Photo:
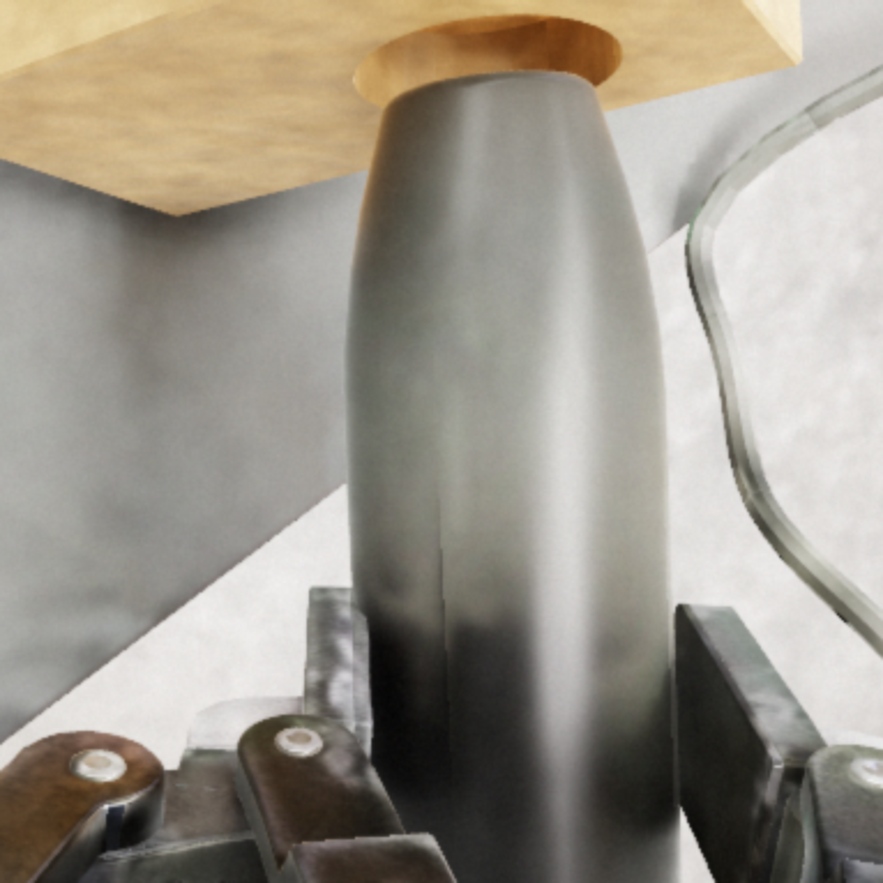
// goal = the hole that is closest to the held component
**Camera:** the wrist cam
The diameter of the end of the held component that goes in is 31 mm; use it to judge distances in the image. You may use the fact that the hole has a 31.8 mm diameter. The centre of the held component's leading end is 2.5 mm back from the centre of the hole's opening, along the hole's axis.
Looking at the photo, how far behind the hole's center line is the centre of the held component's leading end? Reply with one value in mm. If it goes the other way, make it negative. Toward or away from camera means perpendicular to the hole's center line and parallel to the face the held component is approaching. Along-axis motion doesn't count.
-0.7
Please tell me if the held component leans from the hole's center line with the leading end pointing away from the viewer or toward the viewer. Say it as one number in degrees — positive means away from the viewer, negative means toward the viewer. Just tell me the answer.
-10
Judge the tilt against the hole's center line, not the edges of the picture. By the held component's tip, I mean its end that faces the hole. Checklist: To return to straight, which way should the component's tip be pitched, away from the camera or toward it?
The tip should be pitched 10° away from the camera.
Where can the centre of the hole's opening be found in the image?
(486, 71)
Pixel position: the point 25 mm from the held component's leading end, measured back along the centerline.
(496, 300)
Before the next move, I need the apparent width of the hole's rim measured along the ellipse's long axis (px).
269
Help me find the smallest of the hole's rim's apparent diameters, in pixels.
101
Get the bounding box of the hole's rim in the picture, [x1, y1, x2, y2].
[354, 14, 622, 119]
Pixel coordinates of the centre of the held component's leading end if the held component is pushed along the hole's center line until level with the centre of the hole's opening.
(486, 69)
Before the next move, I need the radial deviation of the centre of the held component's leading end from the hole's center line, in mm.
0.7
